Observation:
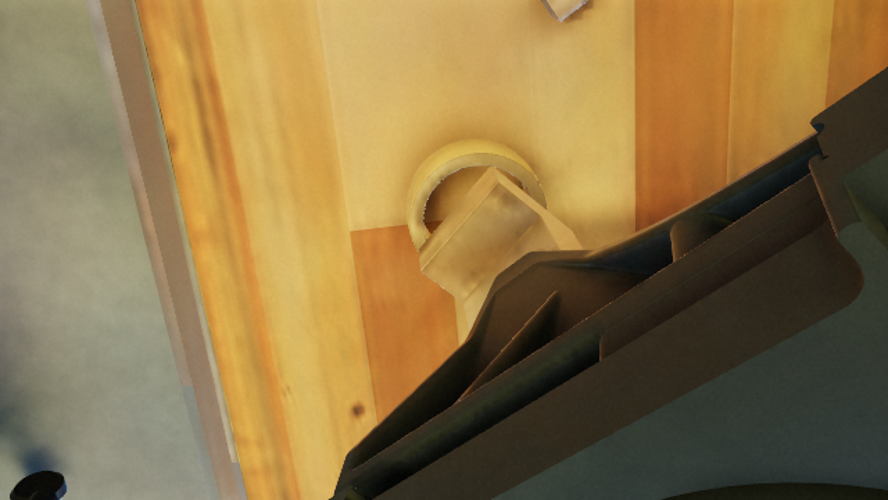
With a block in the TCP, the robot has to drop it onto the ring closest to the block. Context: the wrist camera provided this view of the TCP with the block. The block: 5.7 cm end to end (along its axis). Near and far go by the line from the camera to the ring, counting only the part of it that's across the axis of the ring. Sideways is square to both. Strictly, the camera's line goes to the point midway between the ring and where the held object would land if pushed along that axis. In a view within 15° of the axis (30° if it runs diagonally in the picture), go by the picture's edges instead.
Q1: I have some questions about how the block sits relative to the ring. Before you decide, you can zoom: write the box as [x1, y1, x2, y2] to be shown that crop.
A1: [360, 90, 690, 420]
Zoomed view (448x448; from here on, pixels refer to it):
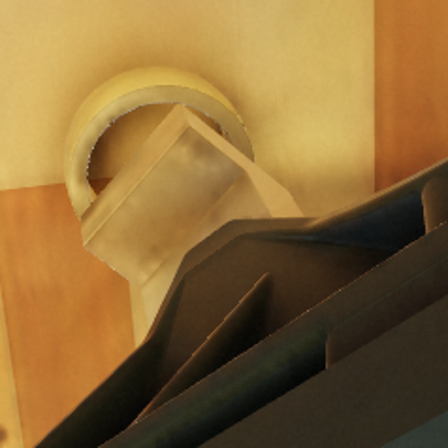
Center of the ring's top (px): [162, 176]
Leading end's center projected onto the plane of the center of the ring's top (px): [168, 164]
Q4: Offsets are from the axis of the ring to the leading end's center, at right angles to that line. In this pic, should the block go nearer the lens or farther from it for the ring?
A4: Farther
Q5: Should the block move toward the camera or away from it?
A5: away
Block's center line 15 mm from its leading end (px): [195, 233]
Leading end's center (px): [184, 204]
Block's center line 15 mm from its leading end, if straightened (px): [196, 234]
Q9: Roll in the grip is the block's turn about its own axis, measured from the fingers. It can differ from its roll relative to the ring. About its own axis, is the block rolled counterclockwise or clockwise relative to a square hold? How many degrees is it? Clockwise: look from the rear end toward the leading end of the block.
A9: Counterclockwise, 3°
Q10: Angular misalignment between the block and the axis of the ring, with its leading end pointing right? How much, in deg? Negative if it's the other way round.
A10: 1
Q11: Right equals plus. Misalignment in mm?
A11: 2 mm
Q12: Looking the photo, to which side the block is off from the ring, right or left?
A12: Right
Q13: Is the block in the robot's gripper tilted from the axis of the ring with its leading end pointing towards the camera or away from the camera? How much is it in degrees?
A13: Away, 1°
